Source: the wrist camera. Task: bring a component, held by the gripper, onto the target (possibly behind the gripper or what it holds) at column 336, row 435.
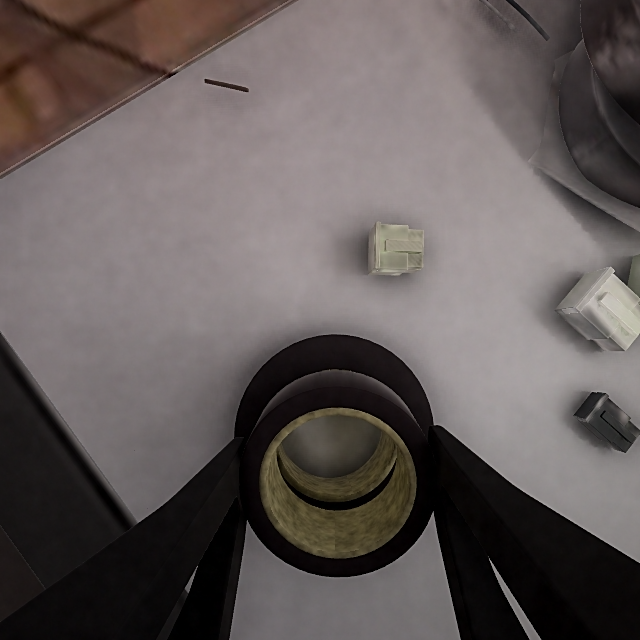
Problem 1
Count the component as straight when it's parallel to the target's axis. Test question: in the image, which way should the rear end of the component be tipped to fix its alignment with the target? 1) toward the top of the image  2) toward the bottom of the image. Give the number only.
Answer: 1
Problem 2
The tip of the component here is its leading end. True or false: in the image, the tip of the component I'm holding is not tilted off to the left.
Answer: True
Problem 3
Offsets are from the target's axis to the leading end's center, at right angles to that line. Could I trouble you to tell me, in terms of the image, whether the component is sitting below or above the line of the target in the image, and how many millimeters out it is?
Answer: Below, 3.2 mm
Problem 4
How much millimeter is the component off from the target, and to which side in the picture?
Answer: 0.7 mm to the left
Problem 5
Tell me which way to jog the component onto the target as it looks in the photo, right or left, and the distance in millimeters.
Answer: Right, 0.7 millimeters
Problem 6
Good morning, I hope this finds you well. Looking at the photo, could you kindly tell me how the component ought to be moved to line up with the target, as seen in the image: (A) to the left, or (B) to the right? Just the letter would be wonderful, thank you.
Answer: B
